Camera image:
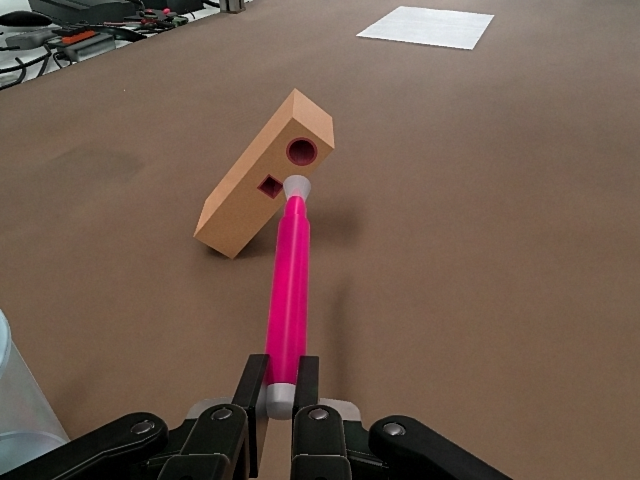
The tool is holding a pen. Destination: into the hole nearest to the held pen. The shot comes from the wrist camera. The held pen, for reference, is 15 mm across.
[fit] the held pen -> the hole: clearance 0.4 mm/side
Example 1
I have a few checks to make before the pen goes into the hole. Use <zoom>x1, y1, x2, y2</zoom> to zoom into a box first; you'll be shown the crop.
<zoom>240, 140, 390, 290</zoom>
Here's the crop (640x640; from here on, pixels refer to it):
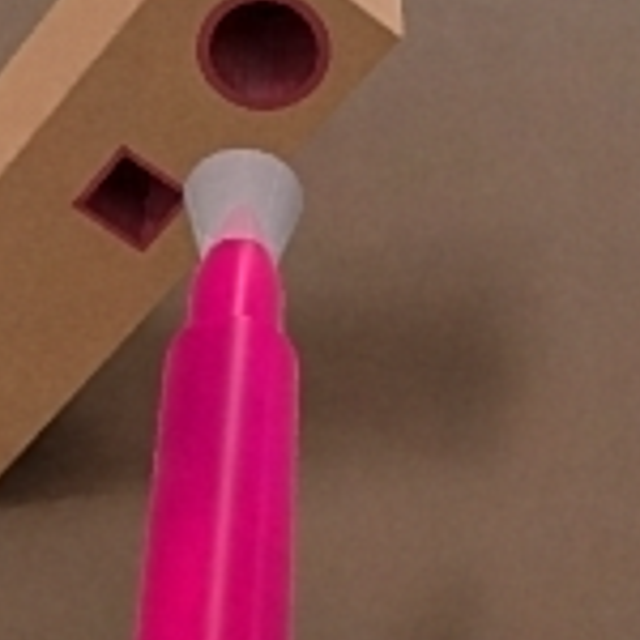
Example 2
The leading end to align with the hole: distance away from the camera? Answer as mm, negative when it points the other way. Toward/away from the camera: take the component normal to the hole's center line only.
2.4
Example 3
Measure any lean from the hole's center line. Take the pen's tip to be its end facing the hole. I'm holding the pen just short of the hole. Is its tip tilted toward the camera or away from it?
Toward the camera.
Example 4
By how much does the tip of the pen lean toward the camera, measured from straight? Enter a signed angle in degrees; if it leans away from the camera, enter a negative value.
4°
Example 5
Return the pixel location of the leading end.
[244, 190]
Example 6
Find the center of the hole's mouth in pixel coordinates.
[263, 50]
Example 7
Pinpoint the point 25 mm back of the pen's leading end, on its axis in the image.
[235, 312]
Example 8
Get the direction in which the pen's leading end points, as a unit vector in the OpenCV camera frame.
[0.00, -0.66, 0.75]
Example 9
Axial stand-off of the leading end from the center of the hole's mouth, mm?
43.5 mm
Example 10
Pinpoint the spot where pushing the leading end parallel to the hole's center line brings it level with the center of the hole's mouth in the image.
[252, 34]
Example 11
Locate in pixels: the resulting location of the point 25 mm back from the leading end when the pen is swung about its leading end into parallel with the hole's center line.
[238, 300]
